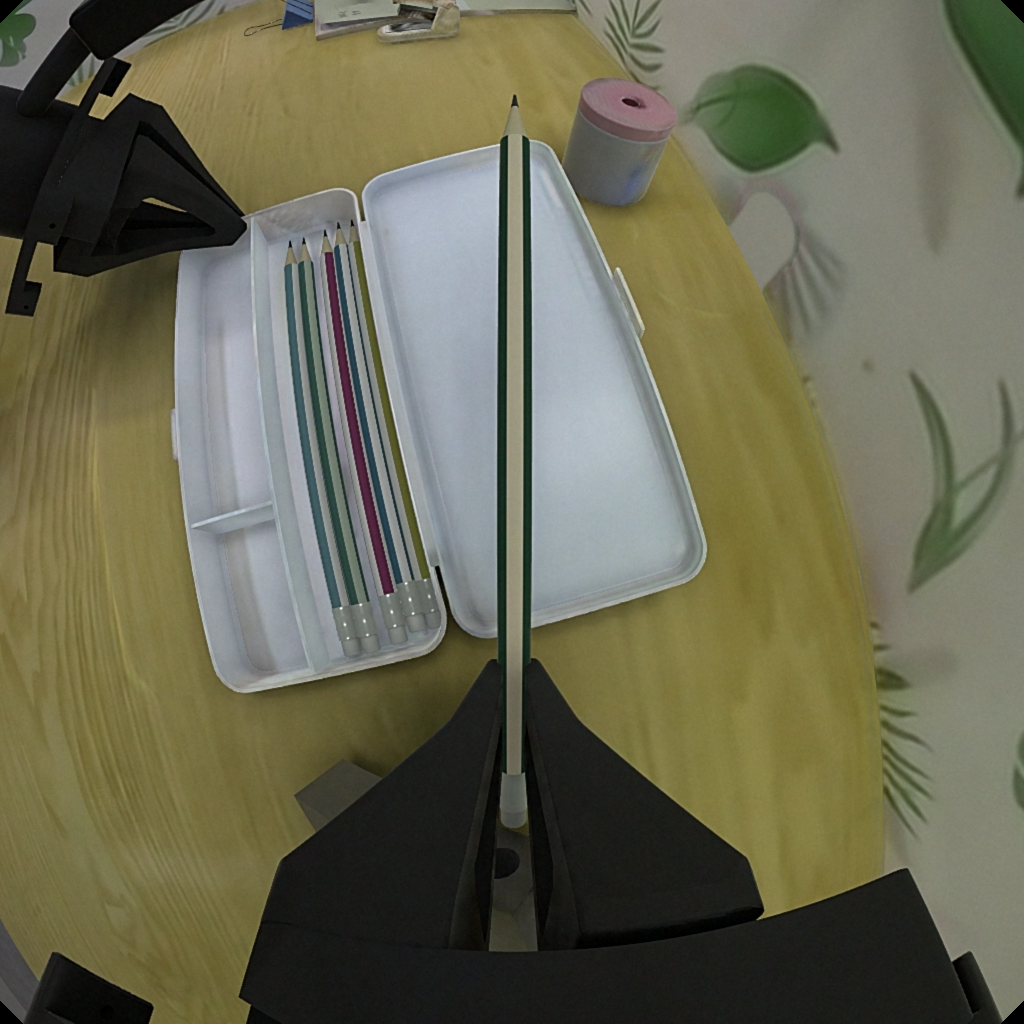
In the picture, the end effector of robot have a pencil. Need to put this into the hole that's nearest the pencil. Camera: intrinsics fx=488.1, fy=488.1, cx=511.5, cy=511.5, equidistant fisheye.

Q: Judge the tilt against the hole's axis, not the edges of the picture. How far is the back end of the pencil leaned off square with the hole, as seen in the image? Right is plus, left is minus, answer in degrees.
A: 14°

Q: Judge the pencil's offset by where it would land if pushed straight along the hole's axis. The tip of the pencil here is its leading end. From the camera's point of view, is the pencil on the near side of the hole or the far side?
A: The far side.

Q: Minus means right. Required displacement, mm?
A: 7.0 mm

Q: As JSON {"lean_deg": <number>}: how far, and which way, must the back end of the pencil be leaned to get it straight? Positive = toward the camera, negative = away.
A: {"lean_deg": 4}
